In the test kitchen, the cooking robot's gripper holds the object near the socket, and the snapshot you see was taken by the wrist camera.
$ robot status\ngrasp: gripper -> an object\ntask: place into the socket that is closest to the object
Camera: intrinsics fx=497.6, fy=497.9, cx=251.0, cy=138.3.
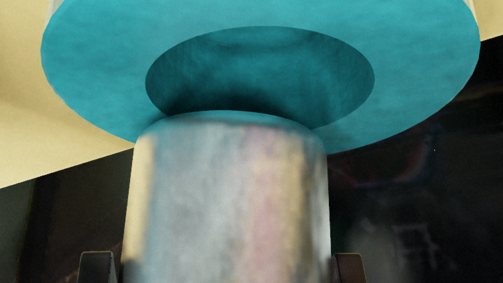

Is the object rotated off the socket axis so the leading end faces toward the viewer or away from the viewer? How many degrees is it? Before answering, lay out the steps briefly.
If it were straight, the object would be seen about 67° from end-on
It's seen about 72° from end-on
Its tail end leans 72 - 67 = 5° away from the viewer, so its leading end points toward the viewer
=> Toward, 5°
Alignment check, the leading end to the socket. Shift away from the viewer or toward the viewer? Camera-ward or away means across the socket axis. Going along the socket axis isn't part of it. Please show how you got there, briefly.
Leading end at [231, 137], socket at [259, 92]
Gap along the axis ≈ 2.2 mm
Pushed straight in, it lands at [231, 130]
Its miss has a component of 37.6 px away from the viewer
Scale that way ≈ 1.64 px/mm
Offset = 37.6 / 1.64 = 22.9 mm
=> Toward
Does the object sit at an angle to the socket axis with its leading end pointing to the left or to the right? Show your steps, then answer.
Leading end at [231, 137]
30 mm back along its center line: [227, 245]
If it were straight, that would be at [231, 243]
The difference has a component of 4.1 px to the left
At about 3.8 px/mm, that's 4.1 / 3.8 = 1.1 mm
Its tail end leans asin(1.1 / 30) = 2° that way, so its leading end points to the right
=> Right
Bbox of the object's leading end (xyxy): [144, 106, 318, 160]
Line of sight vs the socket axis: 62°
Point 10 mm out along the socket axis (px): [260, 130]
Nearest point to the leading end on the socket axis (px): [259, 100]
